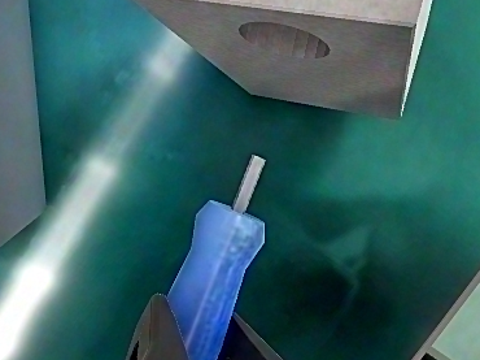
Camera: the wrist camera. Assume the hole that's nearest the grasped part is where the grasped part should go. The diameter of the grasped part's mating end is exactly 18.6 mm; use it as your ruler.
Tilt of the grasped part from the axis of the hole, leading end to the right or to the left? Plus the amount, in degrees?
Right, 10 deg
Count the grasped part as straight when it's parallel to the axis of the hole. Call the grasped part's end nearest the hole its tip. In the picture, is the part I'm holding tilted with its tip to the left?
No
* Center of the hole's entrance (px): (284, 41)
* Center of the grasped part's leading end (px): (259, 157)
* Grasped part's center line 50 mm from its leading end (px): (194, 318)
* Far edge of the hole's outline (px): (281, 55)
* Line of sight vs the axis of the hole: 74 deg
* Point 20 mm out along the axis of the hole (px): (267, 121)
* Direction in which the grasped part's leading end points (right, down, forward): [0.38, -0.91, -0.18]
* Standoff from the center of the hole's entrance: 30 mm
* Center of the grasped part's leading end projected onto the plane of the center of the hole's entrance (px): (283, 42)
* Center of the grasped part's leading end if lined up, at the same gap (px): (259, 157)
